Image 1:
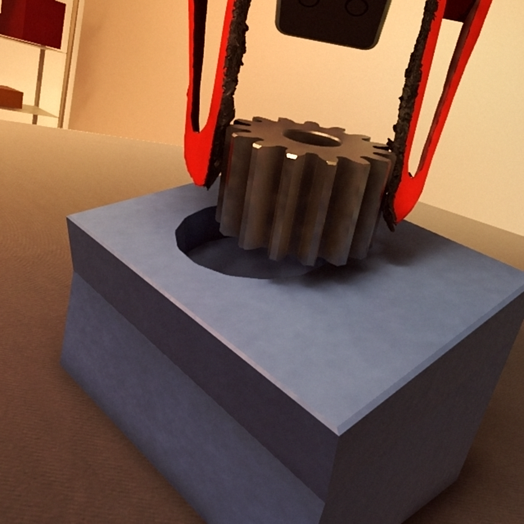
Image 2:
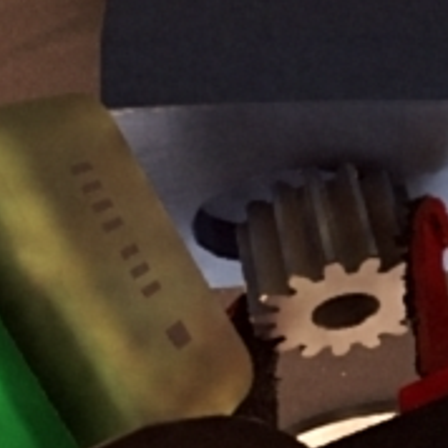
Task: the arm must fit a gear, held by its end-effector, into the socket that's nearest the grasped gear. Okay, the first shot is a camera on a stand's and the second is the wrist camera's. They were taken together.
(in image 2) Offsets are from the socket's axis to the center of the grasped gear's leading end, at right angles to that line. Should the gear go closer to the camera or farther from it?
Farther

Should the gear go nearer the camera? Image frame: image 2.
No

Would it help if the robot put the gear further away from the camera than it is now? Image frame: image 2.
Yes

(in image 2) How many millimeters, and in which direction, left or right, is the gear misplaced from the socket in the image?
10.0 mm, right

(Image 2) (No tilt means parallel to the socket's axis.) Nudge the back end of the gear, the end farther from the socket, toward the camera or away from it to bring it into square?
Away from it

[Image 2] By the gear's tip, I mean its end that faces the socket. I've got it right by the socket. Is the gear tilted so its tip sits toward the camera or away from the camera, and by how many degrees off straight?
Tip away from the camera, 6°

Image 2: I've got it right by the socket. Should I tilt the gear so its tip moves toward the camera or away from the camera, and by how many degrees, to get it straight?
Tip toward the camera, 6°

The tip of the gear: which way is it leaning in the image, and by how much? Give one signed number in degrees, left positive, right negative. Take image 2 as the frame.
2°

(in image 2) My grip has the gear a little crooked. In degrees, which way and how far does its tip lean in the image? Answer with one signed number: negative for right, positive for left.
2°
